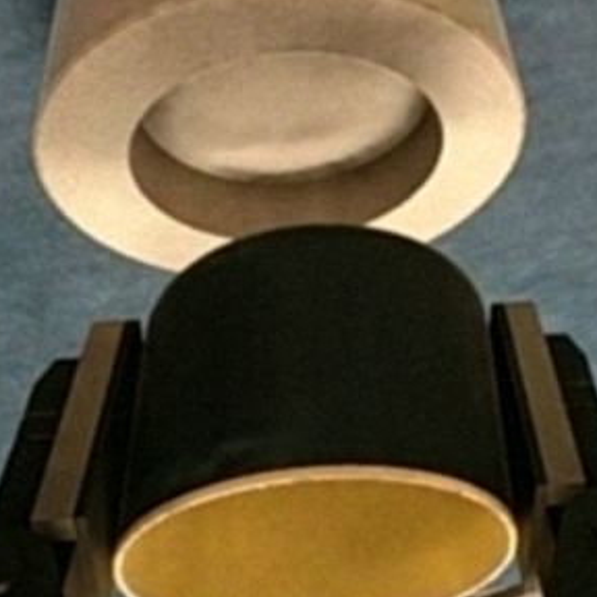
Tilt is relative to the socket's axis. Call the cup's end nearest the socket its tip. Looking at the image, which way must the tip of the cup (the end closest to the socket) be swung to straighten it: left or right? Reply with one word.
left

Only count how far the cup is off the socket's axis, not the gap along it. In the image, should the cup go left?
Yes

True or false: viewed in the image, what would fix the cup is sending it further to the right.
False

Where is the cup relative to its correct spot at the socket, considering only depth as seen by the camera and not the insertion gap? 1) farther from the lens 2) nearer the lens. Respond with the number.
1

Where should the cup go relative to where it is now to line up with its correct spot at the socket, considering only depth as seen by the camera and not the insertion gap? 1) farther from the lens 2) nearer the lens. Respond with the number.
2

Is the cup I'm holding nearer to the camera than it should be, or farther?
It's farther than it should be.

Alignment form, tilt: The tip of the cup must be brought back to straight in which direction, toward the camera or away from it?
The tip must be brought back 4° toward the camera.
